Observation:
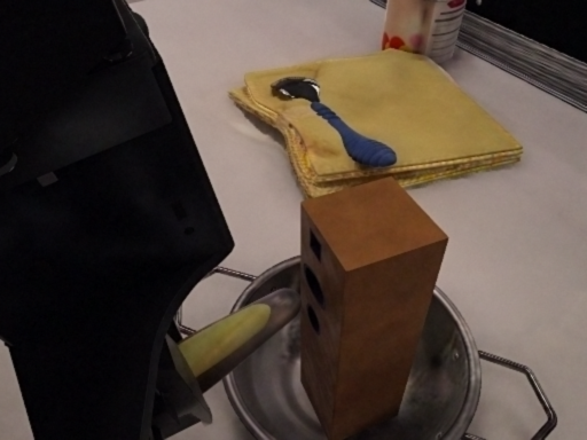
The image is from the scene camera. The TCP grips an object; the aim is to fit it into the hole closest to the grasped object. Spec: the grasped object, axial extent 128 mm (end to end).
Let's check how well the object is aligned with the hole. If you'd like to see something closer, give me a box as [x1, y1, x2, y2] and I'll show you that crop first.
[150, 200, 340, 390]
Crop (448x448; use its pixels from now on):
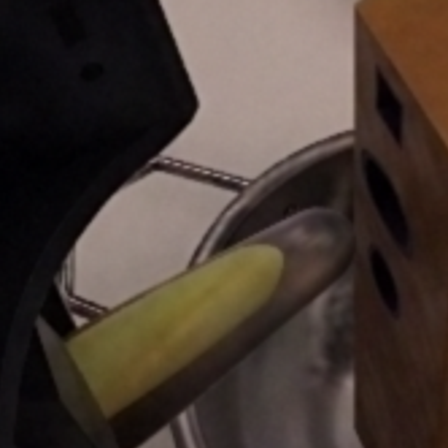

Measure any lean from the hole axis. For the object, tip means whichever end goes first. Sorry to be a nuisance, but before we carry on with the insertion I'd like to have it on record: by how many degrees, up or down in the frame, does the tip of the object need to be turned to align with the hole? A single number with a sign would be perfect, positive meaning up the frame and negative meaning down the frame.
-13.6°

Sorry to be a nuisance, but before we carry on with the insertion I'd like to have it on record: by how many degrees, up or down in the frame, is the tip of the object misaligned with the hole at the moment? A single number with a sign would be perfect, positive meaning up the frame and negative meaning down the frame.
+13.6°

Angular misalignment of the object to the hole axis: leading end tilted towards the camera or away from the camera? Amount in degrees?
16.9 degrees towards

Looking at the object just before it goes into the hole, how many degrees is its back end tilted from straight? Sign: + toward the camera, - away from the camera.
-16.9°
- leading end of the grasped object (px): (352,223)
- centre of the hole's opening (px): (386,201)
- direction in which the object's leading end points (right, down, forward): [0.85, -0.53, 0.02]
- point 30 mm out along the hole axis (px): (163,275)
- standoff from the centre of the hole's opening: 5 mm
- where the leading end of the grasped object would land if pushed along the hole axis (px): (386,212)
